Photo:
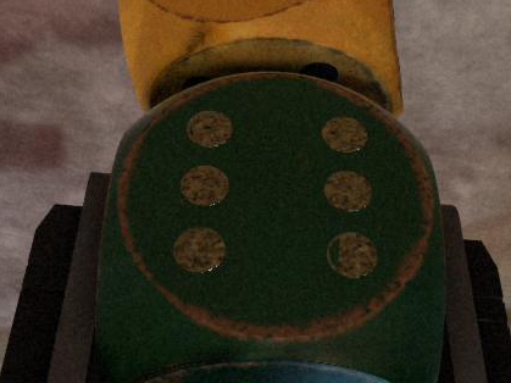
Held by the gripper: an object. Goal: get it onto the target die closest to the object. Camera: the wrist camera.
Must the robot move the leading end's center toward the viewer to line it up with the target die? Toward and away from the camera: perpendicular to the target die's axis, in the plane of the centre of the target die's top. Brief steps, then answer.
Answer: Leading end at (270, 151), target die at (271, 114)
Gap along the axis ≈ 4.8 mm
Pushed straight on, it lands at (270, 130)
Its miss has a component of 16.2 px away from the viewer
Scale that way ≈ 2.87 px/mm
Offset = 16.2 / 2.87 = 5.6 mm
Final answer: yes
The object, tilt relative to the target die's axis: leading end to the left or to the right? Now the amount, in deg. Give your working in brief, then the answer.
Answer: Leading end at (270, 151)
30 mm back along its center line: (267, 298)
If it were straight, that would be at (269, 305)
The difference has a component of 1.4 px to the left
At about 6.01 px/mm, that's 1.4 / 6.01 = 0.2 mm
Its tail end leans asin(0.2 / 30) = 0° that way
Final answer: 0°
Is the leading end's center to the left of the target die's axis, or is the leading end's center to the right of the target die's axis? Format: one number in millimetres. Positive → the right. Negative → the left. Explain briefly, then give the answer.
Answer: Leading end at (270, 151), target die at (271, 114)
Gap along the axis ≈ 4.8 mm
Pushed straight on, it lands at (270, 130)
Its miss has a component of 0.8 px to the left
Scale that way ≈ 5.24 px/mm
Offset = 0.8 / 5.24 = 0.2 mm
Final answer: -0.2
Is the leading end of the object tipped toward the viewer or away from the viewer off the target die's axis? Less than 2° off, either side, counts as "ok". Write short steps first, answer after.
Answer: If it were straight, the object would be seen about 59° from end-on
It's seen about 54° from end-on
Its tail end leans 59 - 54 = 5° toward the viewer, so its leading end points away from the viewer
Final answer: away
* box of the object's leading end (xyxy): [142, 65, 397, 219]
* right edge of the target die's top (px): (398, 115)
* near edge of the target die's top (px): (272, 32)
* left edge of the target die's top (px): (143, 113)
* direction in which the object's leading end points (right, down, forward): [0.00, -0.75, 0.66]
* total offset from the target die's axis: 5.7 mm
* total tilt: 5°
